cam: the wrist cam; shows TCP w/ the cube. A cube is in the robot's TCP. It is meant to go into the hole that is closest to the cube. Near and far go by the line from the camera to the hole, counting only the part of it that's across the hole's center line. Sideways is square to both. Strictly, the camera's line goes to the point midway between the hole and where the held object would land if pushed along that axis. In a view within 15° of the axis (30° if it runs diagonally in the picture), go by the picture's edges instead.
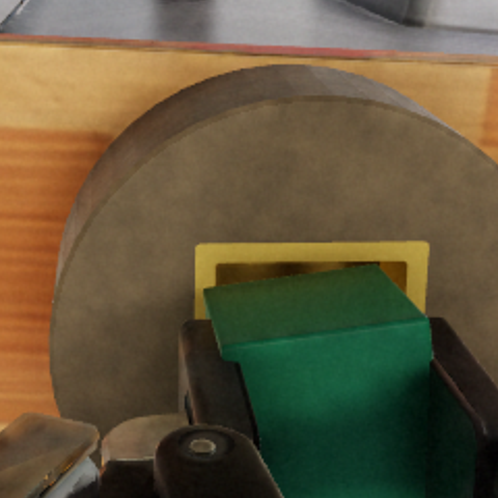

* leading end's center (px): (299, 358)
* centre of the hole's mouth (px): (308, 351)
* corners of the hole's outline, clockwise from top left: (215, 262), (408, 260), (396, 435), (212, 437)
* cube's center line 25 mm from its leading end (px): (330, 419)
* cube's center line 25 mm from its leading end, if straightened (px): (328, 432)
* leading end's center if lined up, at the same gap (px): (310, 355)
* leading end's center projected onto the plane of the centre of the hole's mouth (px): (297, 354)

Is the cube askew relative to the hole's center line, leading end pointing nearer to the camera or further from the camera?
further

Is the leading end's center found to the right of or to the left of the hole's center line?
left

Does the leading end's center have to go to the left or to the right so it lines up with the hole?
right

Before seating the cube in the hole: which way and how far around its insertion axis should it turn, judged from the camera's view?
clockwise 7°

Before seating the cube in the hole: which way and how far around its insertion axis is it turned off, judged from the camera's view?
counterclockwise 7°
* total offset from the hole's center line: 1.9 mm
